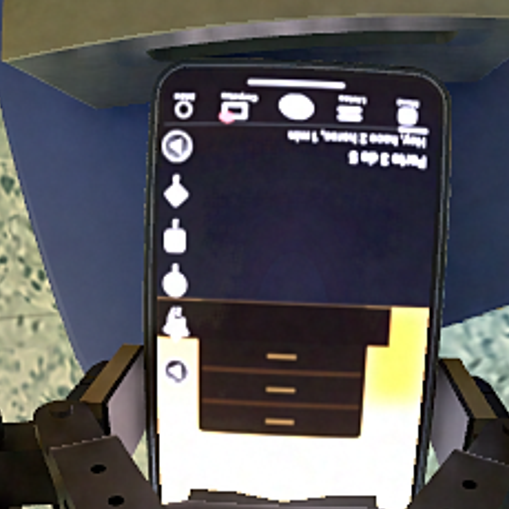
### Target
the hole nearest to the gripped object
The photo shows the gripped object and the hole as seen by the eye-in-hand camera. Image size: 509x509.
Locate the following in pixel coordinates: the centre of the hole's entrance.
(303, 41)
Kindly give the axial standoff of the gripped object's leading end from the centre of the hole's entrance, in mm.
4.1 mm
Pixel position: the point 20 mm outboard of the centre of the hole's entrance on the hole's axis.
(308, 118)
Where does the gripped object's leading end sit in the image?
(303, 62)
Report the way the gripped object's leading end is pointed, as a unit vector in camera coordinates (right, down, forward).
[0.04, -0.99, -0.12]
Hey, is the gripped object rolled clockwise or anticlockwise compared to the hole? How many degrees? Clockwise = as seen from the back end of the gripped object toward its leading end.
0 degrees
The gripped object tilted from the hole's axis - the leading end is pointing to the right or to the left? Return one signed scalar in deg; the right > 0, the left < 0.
7
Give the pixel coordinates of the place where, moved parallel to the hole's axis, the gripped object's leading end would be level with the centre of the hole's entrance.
(302, 47)
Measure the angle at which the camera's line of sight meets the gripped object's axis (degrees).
74 degrees
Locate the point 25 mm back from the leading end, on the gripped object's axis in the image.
(299, 158)
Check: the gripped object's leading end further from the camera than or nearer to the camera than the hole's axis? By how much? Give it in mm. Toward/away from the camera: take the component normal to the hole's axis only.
further, 5.6 mm
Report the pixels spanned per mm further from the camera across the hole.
1.2
